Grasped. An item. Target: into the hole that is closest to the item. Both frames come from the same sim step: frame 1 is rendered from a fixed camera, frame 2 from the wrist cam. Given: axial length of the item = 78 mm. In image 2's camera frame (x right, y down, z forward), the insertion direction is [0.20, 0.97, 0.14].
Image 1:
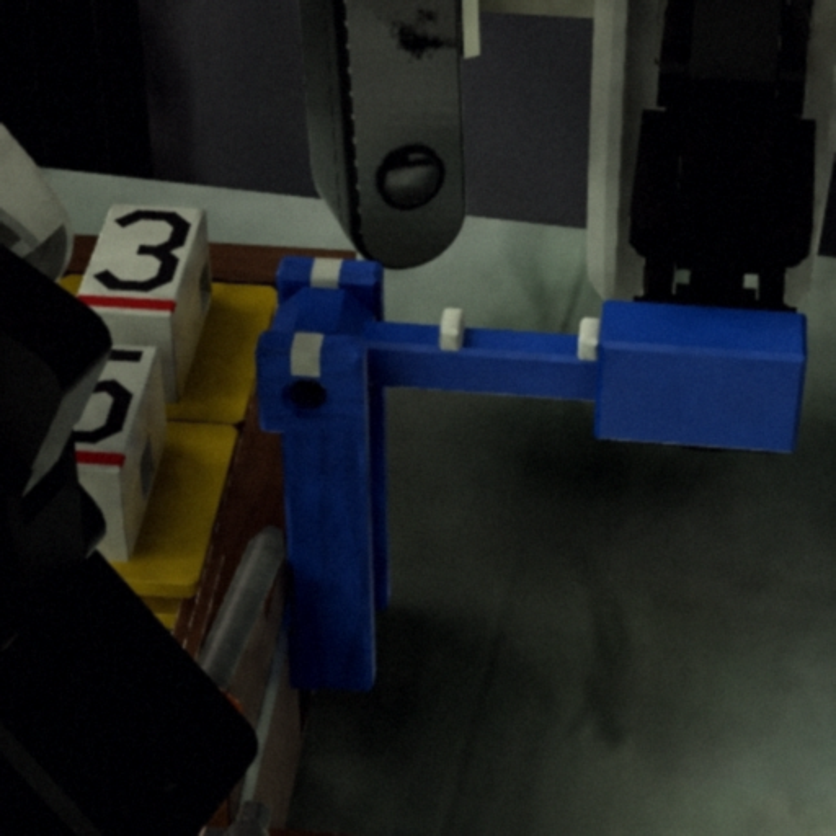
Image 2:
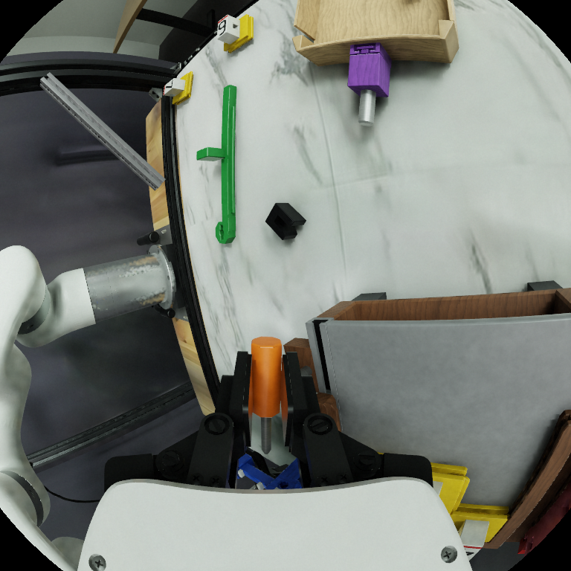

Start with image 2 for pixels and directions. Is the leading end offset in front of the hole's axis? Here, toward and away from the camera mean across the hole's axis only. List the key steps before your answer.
Image 2: leading end at [266, 452], hole at [283, 484]
Image 1: leading end at [274, 530], hole at [307, 398]
Let g be the gap along the axis, d the offset away from image 2's camera, and s the offset to the right in image 2
s ≈ -3.2 mm
In image 2 it looks 23.2 mm out along the axis: 0.62 g + 0.79 d + 0.01 s = 23.2
In image 1 it looks 0.1 mm across the axis (right is positive): 0.94 d - 0.33 s = 0.1
Solving: g = 38.8 mm, d = -1.0 mm
Answer: yes
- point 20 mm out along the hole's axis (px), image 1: [288, 471]
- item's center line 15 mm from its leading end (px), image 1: [243, 601]
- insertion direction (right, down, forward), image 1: [0.12, -0.62, 0.77]
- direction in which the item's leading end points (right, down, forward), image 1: [0.29, -0.72, 0.63]
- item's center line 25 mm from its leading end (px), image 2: [266, 424]
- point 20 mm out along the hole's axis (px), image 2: [277, 468]
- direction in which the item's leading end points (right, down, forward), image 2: [-0.03, 0.99, 0.13]
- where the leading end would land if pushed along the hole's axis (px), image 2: [279, 486]
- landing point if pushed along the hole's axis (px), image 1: [311, 384]
